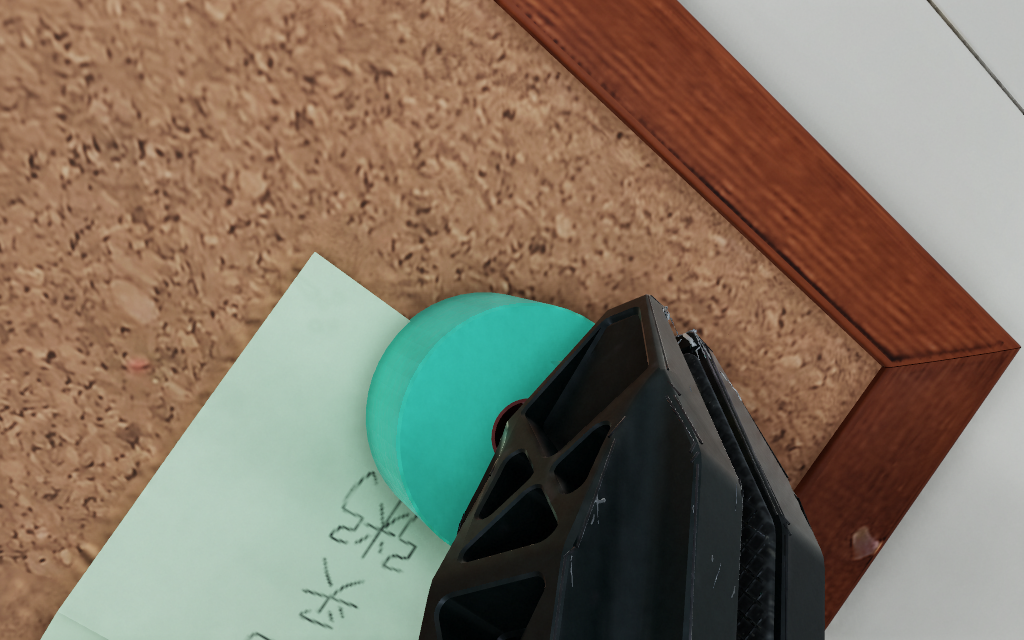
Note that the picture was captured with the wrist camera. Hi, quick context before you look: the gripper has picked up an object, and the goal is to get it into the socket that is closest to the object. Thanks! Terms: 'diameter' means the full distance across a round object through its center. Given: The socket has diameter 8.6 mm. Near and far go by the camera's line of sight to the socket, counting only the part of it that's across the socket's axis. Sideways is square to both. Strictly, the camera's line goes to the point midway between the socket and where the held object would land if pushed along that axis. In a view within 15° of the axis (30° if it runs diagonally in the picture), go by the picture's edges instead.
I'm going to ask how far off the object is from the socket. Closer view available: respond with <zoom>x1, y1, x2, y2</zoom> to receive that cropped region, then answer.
<zoom>320, 170, 730, 580</zoom>
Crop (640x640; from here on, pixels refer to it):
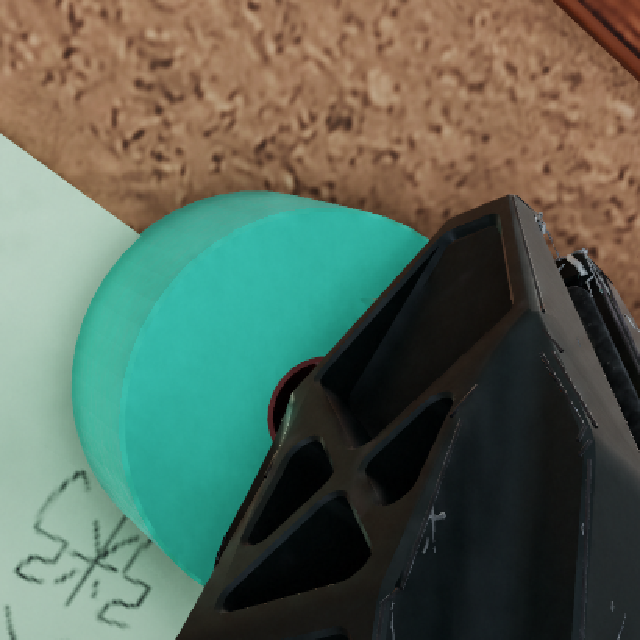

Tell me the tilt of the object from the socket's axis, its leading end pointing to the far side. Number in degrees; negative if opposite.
-10

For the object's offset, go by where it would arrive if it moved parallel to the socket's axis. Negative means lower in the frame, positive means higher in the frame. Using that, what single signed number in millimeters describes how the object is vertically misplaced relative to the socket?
+9.7 mm

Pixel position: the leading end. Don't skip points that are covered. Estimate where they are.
(359, 298)

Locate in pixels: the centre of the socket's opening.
(323, 414)

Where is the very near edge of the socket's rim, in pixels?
(277, 394)

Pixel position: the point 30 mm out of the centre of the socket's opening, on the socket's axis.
(475, 496)

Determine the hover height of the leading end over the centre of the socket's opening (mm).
3.4 mm

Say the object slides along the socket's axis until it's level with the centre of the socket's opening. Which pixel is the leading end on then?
(345, 293)

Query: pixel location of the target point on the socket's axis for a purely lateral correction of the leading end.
(337, 422)
